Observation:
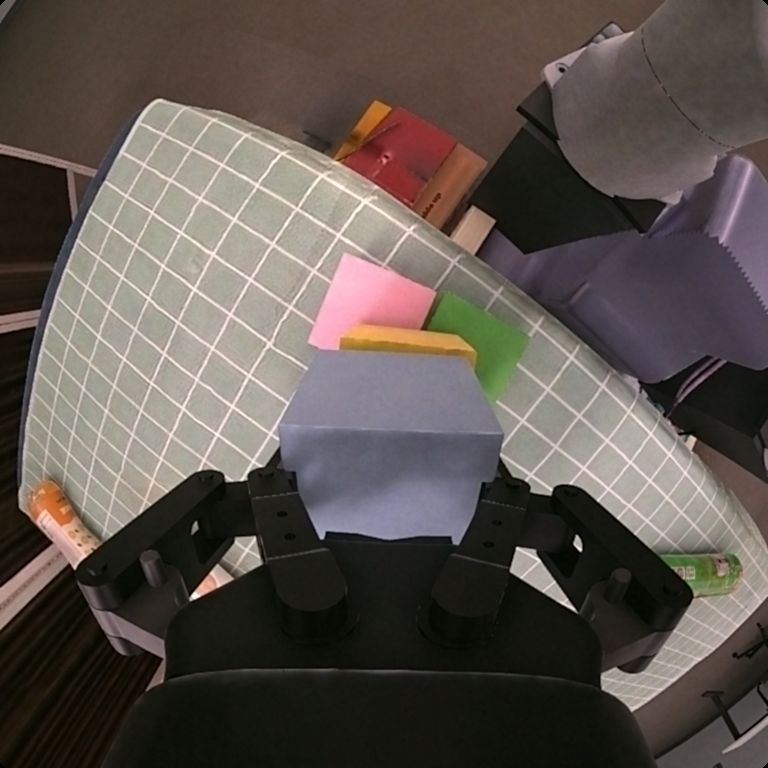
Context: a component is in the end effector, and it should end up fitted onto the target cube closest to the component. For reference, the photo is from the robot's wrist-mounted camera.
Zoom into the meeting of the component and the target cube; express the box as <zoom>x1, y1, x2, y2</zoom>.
<zoom>220, 260, 510, 550</zoom>
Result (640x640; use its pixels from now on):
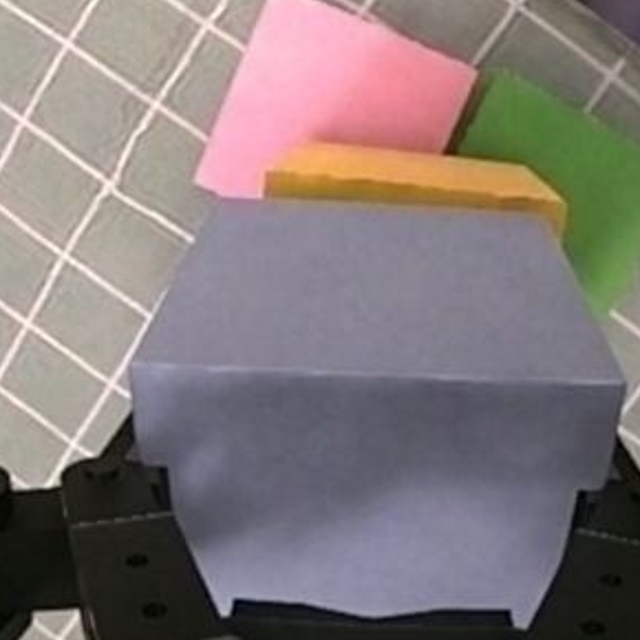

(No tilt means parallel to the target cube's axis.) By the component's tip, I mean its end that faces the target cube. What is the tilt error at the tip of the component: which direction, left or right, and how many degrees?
Left, 2°

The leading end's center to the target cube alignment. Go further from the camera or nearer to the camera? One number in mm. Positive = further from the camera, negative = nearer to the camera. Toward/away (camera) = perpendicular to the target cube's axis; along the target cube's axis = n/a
-0.8

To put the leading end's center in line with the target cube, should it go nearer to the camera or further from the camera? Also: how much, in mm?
0.8 mm nearer

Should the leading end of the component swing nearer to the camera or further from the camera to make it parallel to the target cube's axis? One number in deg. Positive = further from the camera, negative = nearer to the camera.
10

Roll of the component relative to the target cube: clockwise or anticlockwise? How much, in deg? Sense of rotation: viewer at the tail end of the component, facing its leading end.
3 deg anticlockwise

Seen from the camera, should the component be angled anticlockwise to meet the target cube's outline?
No

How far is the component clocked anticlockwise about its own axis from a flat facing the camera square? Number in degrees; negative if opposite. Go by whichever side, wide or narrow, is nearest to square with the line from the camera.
-1
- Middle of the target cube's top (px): [399, 332]
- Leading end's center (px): [375, 346]
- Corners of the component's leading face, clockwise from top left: [218, 194], [547, 210], [508, 472], [229, 459]
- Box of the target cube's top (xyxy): [245, 169, 568, 477]
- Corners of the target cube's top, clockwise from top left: [262, 169], [568, 201], [522, 477], [245, 449]
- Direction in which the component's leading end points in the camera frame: [0.03, -0.41, 0.91]
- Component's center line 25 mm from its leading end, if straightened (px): [371, 388]
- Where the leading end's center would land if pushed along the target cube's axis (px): [377, 334]
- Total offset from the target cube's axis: 5.5 mm
